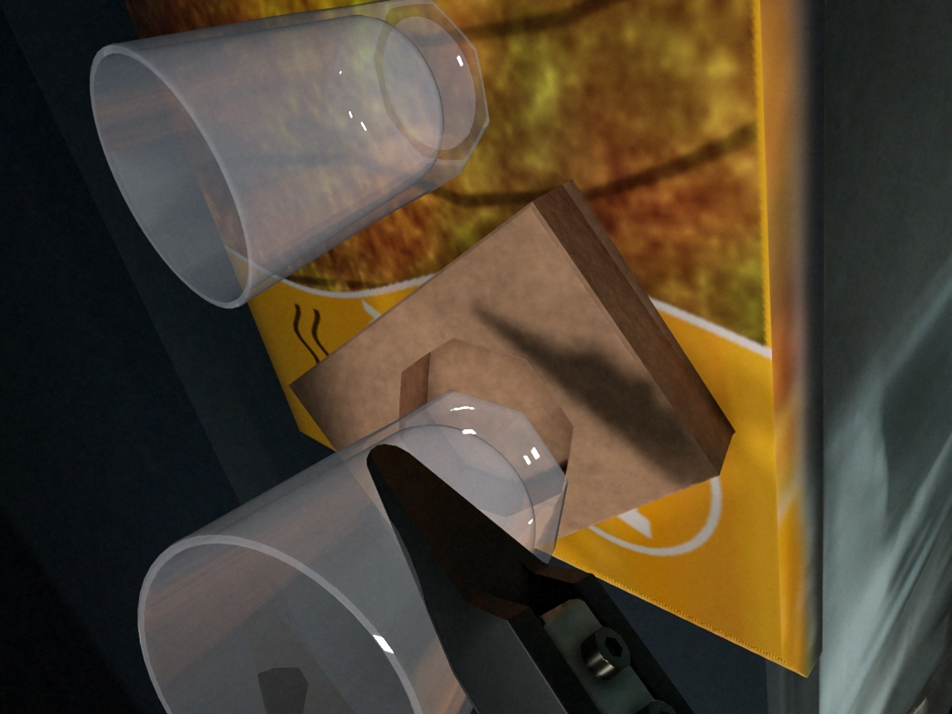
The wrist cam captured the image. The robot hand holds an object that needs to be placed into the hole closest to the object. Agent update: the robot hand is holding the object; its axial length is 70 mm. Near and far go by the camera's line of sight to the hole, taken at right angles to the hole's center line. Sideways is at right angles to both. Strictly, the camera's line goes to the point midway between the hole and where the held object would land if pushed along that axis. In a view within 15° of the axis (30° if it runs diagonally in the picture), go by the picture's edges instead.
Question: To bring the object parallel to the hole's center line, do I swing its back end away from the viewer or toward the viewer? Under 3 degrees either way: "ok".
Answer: Away
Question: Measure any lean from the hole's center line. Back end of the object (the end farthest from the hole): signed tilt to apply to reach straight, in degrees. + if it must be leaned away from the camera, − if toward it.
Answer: 4°
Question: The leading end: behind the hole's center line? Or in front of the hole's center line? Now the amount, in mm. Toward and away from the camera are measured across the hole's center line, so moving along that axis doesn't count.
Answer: 0.5 mm behind
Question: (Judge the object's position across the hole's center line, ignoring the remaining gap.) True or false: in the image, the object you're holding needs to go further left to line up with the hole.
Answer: True
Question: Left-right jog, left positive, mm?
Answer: 7.0 mm
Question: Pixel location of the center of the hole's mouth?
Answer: [480, 431]
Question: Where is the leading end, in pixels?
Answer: [479, 477]
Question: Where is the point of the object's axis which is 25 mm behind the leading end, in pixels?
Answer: [425, 535]
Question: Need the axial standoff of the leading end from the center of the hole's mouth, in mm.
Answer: 11.6
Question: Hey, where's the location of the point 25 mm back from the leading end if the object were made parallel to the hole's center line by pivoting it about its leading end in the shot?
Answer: [424, 543]
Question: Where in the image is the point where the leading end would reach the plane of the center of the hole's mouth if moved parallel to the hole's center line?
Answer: [501, 452]
